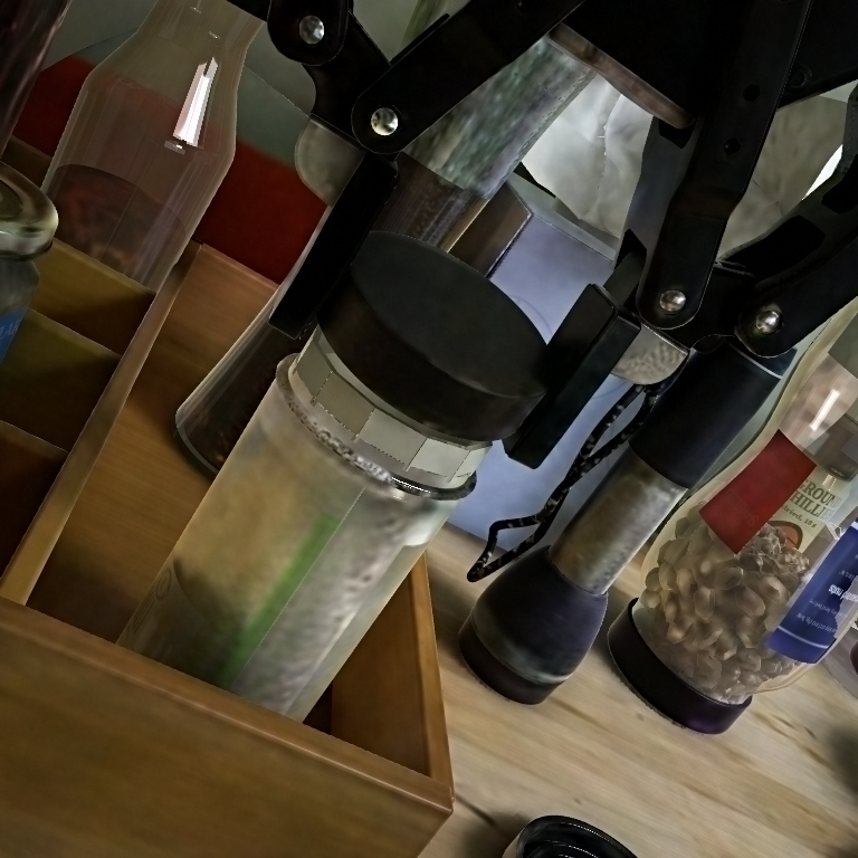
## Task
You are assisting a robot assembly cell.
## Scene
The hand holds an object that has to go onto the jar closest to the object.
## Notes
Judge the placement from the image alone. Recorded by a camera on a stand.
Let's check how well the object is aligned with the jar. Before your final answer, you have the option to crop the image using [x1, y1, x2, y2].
[150, 170, 540, 560]
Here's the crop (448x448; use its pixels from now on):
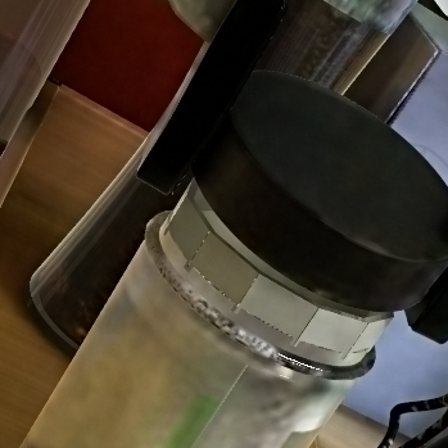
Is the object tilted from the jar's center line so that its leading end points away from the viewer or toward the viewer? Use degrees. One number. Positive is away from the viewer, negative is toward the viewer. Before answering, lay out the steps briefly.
Leading end at [313, 211]
10 mm back along its center line: [342, 169]
If it were straight, that would be at [343, 165]
The difference has a component of 2.5 px toward the viewer
At about 1.33 px/mm, that's 2.5 / 1.33 = 1.9 mm
Its rear end leans asin(1.9 / 10) = 11° that way, so its leading end points away from the viewer
Final answer: +11
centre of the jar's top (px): [293, 245]
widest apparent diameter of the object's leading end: 281 px
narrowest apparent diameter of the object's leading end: 128 px
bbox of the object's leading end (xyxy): [188, 119, 428, 313]
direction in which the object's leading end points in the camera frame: [-0.52, 0.69, 0.50]
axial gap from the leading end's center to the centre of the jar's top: 7.3 mm
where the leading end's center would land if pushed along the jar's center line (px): [291, 243]
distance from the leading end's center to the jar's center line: 0.8 mm
